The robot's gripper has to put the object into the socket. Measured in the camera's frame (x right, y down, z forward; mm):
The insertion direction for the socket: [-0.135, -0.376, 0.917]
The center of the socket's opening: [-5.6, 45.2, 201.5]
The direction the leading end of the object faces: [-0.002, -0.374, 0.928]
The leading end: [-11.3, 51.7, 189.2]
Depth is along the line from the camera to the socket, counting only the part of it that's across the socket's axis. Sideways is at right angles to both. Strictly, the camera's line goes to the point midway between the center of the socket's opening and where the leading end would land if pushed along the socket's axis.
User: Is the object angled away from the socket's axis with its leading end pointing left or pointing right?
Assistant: right

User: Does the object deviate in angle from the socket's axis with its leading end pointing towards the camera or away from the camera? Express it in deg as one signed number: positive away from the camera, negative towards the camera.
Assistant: 1.2

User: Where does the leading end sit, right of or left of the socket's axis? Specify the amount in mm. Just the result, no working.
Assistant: 7.6 mm left

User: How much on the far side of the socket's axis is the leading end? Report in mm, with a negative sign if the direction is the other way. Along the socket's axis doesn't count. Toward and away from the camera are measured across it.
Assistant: 0.5
